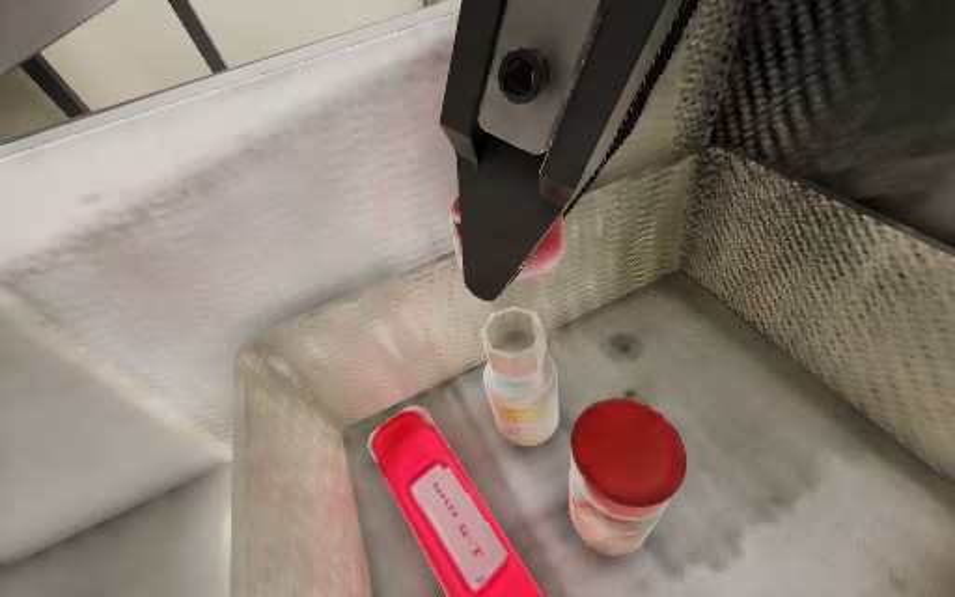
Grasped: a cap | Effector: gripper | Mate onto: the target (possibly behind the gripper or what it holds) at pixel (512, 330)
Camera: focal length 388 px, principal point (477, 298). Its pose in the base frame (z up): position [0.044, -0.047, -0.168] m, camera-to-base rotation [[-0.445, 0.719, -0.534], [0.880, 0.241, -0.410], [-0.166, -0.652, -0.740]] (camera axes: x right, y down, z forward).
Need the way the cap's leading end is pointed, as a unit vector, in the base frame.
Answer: [0.26, 0.08, -0.96]
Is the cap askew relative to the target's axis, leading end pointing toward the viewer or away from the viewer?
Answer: Toward
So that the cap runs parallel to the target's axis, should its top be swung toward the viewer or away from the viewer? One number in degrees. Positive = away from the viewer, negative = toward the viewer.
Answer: -16
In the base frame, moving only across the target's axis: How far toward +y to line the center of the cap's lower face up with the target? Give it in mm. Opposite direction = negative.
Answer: -2.2
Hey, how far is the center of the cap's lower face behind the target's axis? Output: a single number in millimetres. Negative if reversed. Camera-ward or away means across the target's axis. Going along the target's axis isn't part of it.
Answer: -0.8
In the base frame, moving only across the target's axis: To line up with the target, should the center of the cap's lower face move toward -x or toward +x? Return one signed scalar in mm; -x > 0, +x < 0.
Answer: -0.3
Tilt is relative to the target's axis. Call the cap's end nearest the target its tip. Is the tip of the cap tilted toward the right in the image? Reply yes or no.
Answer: no
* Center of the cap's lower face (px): (509, 255)
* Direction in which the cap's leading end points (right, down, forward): [0.11, 0.84, 0.54]
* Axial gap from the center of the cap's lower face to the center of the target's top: 28.4 mm
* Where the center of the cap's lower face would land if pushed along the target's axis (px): (520, 332)
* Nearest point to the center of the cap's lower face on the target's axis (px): (499, 254)
